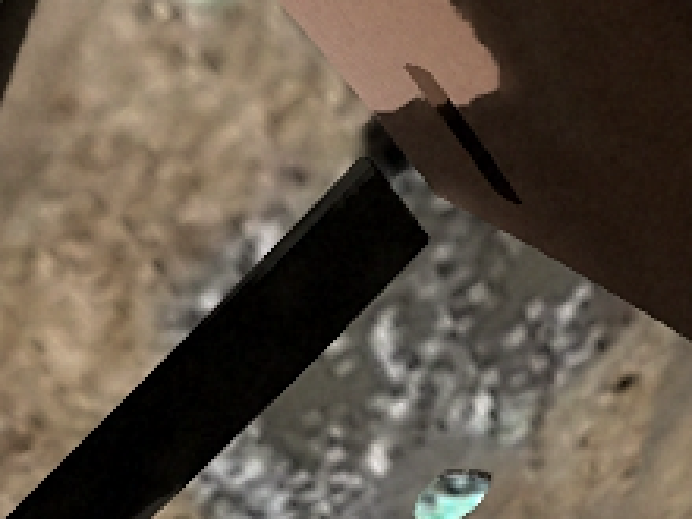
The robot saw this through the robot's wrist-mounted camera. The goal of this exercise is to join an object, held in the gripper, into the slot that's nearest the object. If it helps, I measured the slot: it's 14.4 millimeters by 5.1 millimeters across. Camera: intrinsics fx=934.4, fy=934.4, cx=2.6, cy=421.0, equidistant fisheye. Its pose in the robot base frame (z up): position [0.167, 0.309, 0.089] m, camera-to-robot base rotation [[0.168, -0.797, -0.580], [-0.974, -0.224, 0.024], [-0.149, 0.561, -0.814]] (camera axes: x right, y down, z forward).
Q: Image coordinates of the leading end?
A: (399, 198)
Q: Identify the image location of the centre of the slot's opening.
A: (464, 135)
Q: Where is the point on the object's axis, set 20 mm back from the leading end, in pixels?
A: (224, 377)
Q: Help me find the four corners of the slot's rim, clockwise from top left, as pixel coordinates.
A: (399, 62), (426, 67), (526, 209), (496, 194)
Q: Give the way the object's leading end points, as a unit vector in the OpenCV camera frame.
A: [0.66, -0.69, -0.29]
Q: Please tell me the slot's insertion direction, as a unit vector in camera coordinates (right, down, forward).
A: [0.70, -0.65, -0.30]
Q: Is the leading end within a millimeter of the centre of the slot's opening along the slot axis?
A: No
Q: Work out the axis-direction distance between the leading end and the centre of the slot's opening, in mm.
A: 7.6 mm
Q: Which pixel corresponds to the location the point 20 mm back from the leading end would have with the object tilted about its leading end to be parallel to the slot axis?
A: (214, 366)
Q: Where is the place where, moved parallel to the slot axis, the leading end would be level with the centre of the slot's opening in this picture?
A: (466, 136)
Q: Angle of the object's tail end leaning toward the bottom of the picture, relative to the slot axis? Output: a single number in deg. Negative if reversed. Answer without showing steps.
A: +3
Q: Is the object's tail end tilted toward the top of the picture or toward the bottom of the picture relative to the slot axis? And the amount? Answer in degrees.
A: Down, 3°
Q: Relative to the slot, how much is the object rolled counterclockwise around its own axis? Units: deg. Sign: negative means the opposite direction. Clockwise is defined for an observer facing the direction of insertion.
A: -16
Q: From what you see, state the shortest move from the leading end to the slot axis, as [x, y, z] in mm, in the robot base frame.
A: [0.0, 0.1, -0.1]
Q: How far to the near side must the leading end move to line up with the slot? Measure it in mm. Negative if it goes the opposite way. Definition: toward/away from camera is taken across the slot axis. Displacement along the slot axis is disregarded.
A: 0.0
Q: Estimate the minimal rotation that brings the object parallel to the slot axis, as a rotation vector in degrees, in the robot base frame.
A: [-2, -1, -3]
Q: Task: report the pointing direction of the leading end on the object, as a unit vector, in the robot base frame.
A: [0.83, -0.50, -0.25]
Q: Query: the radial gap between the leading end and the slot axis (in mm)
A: 0.1 mm
